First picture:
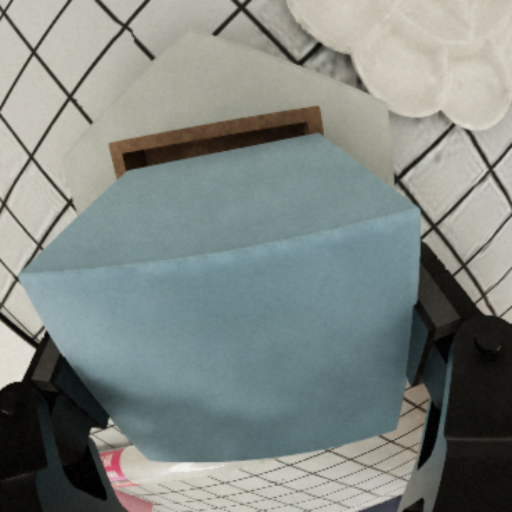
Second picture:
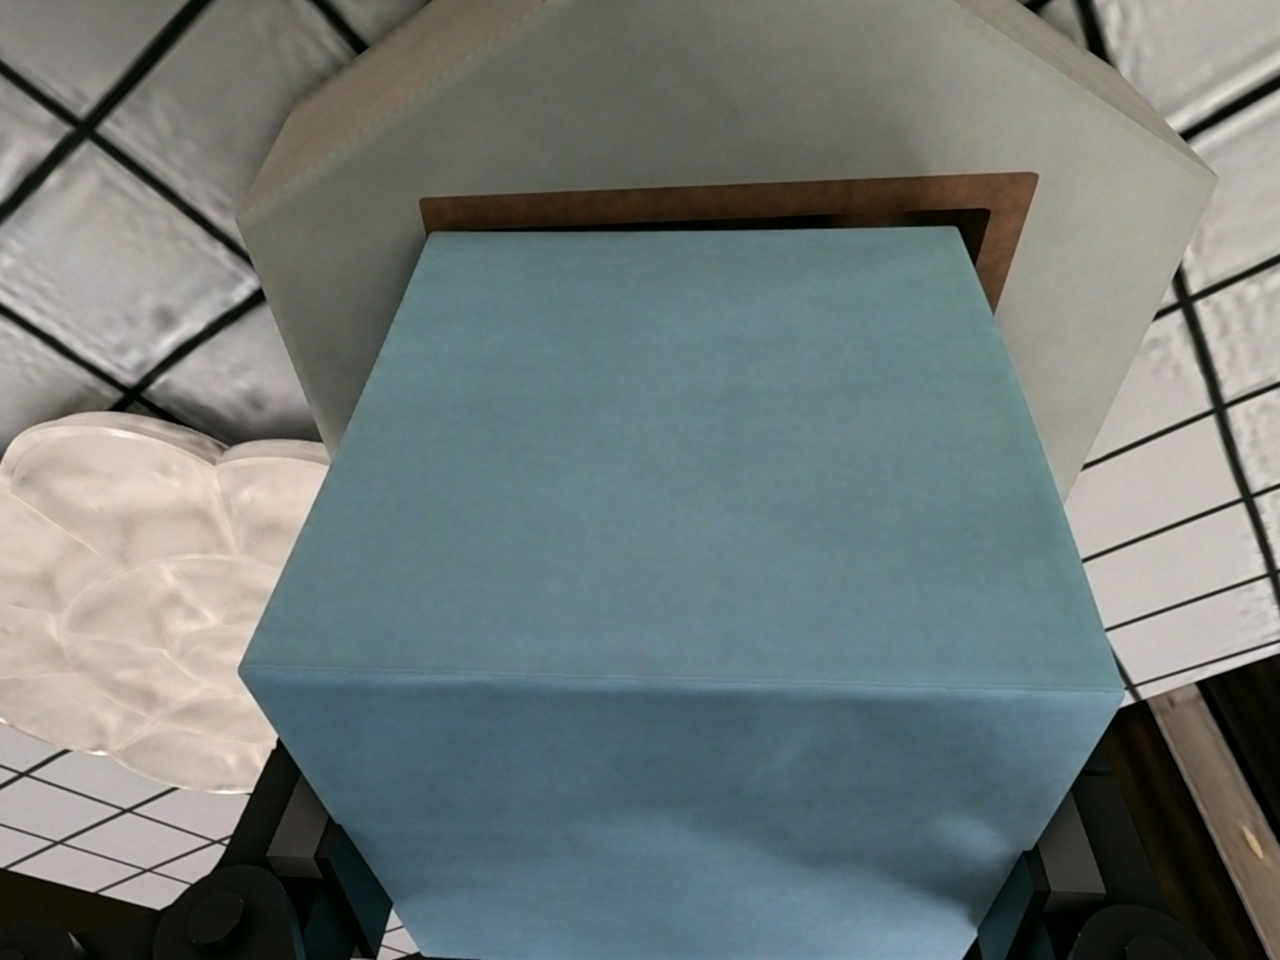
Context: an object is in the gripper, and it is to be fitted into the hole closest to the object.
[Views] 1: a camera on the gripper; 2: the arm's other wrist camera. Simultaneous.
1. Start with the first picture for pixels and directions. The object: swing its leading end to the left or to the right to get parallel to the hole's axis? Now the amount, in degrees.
6° right

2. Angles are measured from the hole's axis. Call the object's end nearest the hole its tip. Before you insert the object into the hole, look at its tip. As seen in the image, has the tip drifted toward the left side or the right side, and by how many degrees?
The left side, 6 degrees

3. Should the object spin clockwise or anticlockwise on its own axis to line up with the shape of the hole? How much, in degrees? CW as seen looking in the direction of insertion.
1° clockwise

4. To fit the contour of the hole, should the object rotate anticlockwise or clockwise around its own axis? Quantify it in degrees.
1° clockwise

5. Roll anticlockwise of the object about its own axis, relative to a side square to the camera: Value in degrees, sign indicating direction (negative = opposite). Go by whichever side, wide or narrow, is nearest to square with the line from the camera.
10
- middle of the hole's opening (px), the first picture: (227, 227)
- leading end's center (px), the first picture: (240, 239)
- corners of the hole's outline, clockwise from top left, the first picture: (121, 153), (308, 121), (328, 289), (166, 305)
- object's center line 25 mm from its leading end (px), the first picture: (241, 275)
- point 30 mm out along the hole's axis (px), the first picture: (215, 267)
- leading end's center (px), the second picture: (689, 423)
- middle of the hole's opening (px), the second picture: (718, 412)
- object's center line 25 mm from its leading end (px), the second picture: (684, 538)
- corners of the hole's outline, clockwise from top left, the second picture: (462, 229), (992, 207), (897, 540), (525, 556)
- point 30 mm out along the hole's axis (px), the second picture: (736, 550)
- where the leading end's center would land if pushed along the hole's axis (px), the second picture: (687, 400)
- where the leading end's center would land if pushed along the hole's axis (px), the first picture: (242, 233)

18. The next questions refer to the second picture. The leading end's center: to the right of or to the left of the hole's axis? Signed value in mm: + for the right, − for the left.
-5

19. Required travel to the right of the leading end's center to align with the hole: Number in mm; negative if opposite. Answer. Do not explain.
5

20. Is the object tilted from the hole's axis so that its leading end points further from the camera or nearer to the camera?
further

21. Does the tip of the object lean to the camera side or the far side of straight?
It leans to the far side, by 3°.
